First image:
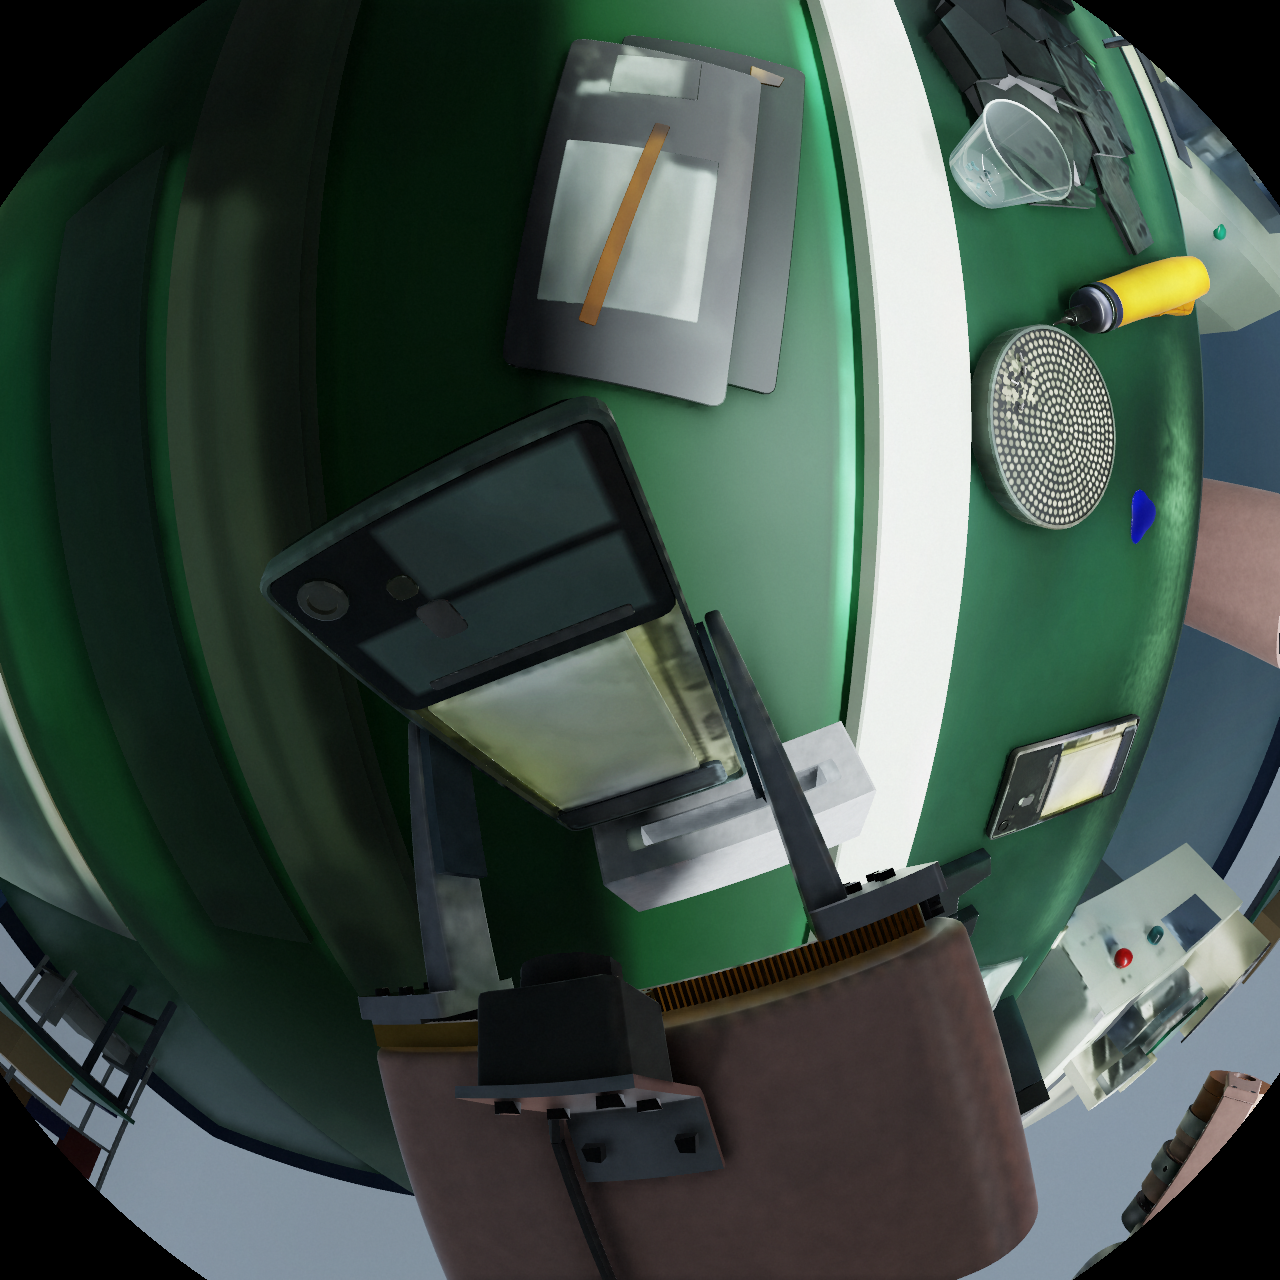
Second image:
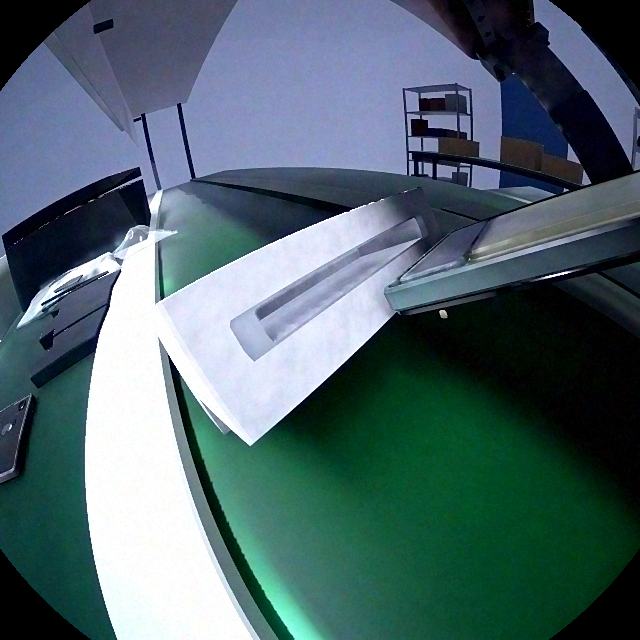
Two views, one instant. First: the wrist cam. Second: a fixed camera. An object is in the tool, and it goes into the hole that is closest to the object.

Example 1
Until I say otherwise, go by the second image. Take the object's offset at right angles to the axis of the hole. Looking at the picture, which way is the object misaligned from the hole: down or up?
Down
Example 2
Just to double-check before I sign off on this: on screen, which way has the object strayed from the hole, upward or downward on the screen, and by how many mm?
Downward, 6.3 mm
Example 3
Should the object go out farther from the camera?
No
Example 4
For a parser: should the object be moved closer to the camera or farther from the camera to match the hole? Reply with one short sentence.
It should be moved closer to the camera.
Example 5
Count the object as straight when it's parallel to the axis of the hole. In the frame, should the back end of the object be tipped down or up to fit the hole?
down
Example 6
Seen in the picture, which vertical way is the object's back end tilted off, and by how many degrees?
Up, 4°
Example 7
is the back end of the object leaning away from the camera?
yes
